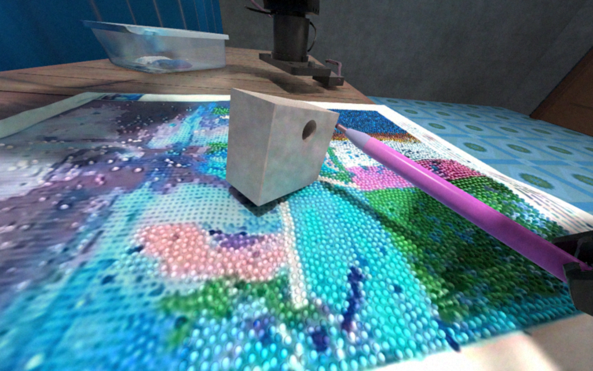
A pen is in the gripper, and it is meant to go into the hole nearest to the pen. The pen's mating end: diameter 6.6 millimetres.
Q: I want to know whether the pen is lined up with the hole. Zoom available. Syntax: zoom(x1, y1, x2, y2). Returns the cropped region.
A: zoom(290, 50, 420, 180)
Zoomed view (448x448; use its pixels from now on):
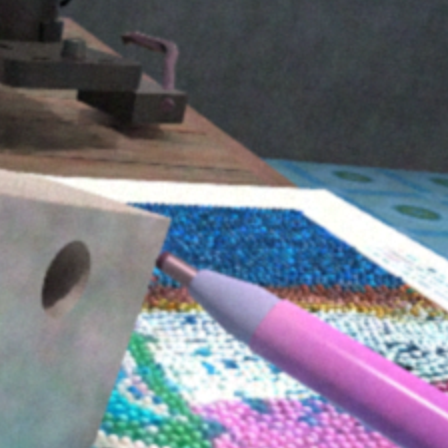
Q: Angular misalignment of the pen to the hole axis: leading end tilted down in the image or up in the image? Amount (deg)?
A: Up, 10°
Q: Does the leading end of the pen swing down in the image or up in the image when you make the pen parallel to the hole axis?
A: Down
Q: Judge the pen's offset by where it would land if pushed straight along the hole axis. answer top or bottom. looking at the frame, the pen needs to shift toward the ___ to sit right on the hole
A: bottom
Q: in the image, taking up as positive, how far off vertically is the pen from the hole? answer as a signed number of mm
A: +6.7 mm
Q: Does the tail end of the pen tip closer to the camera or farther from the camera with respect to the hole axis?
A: Farther
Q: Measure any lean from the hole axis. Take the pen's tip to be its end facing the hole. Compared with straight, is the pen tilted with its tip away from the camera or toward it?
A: It's tilted with its tip toward the camera.
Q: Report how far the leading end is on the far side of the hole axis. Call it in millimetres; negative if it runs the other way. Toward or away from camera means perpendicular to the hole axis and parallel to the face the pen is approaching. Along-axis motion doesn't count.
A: 8.6
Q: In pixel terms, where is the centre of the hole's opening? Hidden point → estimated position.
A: (66, 280)
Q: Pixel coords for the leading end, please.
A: (160, 258)
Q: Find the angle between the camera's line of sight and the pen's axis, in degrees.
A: 69°
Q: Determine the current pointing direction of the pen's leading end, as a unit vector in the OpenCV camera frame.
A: [-0.72, -0.61, 0.34]
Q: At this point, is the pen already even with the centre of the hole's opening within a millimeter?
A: No
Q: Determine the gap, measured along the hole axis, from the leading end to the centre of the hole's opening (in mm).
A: 7.1 mm
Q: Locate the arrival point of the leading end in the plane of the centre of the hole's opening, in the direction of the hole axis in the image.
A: (116, 242)
